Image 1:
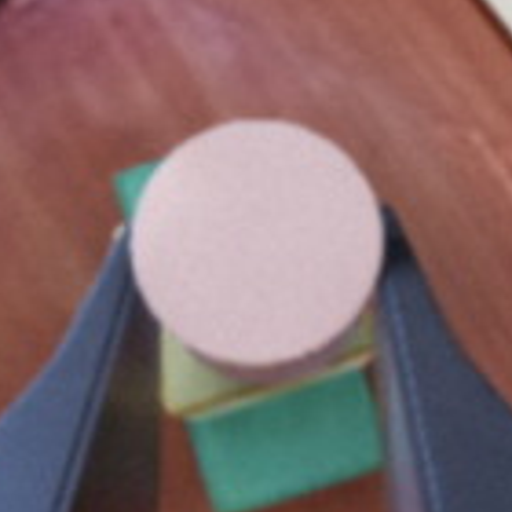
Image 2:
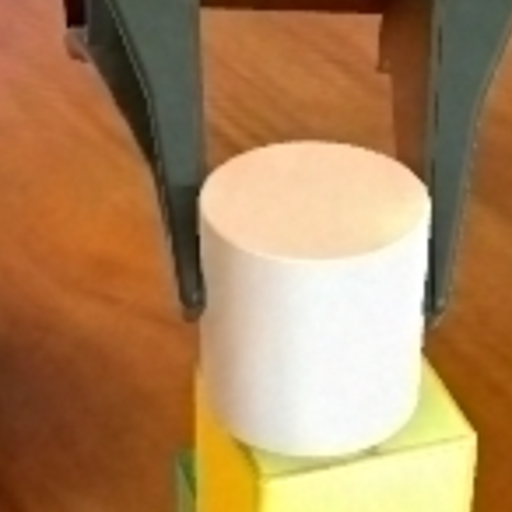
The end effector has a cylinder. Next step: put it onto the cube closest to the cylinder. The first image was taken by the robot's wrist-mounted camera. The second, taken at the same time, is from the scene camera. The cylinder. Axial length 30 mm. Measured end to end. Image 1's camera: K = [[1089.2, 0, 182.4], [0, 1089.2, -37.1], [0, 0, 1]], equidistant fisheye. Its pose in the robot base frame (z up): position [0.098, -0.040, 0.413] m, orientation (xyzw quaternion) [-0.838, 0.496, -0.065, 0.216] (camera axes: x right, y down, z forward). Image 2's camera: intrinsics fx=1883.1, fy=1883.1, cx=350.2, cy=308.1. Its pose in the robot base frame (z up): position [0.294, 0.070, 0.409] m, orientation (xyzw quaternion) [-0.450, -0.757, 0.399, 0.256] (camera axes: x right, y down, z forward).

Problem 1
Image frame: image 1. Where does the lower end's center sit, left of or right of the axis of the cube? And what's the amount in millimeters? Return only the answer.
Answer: 3.2 mm right
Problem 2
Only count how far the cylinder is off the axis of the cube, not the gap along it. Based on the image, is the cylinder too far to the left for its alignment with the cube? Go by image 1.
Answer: No
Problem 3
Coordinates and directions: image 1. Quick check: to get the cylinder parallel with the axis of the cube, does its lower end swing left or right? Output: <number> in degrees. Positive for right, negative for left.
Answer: 0.0
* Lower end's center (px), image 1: [265, 283]
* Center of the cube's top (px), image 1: [242, 289]
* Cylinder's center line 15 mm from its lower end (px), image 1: [261, 263]
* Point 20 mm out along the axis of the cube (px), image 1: [233, 265]
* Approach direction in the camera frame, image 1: [0.11, 0.43, 0.90]
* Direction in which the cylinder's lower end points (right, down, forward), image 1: [0.11, 0.45, 0.89]
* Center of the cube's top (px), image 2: [334, 394]
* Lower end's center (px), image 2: [310, 390]
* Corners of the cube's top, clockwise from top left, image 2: [190, 355], [401, 316], [485, 436], [257, 483]
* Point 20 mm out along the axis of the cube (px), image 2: [338, 267]
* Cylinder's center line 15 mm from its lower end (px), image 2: [312, 297]
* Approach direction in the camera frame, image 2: [-0.03, 0.83, 0.55]
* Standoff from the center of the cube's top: 1.1 mm
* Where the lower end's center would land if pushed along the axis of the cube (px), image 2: [310, 397]
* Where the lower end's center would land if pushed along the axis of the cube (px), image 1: [265, 284]
